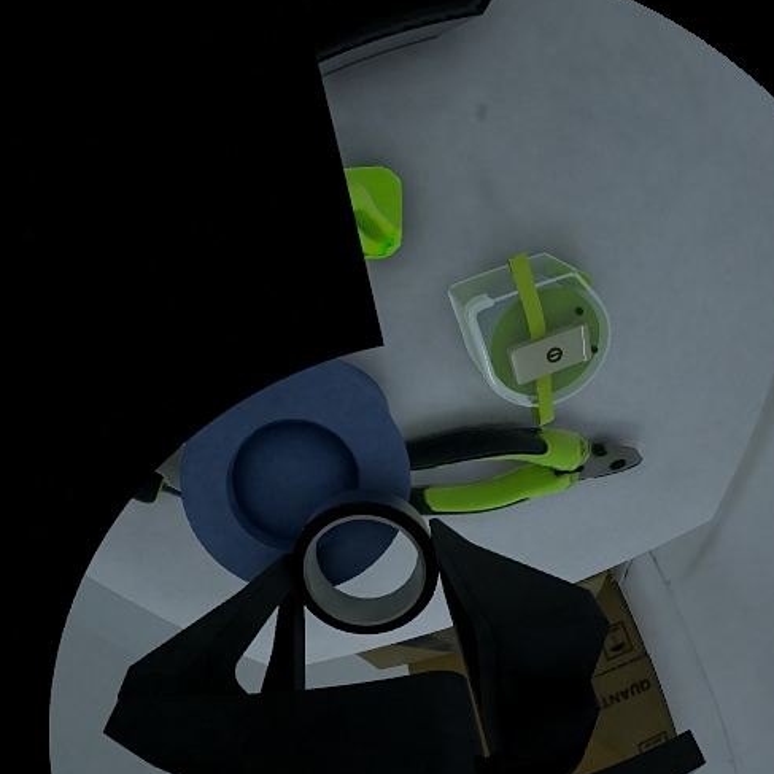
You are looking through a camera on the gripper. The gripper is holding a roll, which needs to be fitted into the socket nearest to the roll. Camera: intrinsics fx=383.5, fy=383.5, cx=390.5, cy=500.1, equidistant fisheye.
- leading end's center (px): [366, 553]
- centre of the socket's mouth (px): [292, 488]
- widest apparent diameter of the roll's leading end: 132 px
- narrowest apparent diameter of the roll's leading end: 121 px
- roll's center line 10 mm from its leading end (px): [365, 564]
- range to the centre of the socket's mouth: 14.5 cm
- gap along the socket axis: 6.5 mm
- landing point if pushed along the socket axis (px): [364, 546]

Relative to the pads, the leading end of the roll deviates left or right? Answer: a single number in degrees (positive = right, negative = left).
0

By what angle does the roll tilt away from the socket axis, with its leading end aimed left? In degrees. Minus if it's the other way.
-9

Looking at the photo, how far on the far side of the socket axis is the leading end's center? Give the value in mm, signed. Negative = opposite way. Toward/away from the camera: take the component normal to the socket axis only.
25.6

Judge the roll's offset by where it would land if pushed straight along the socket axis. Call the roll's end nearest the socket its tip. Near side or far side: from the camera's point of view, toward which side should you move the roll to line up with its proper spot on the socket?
Near side
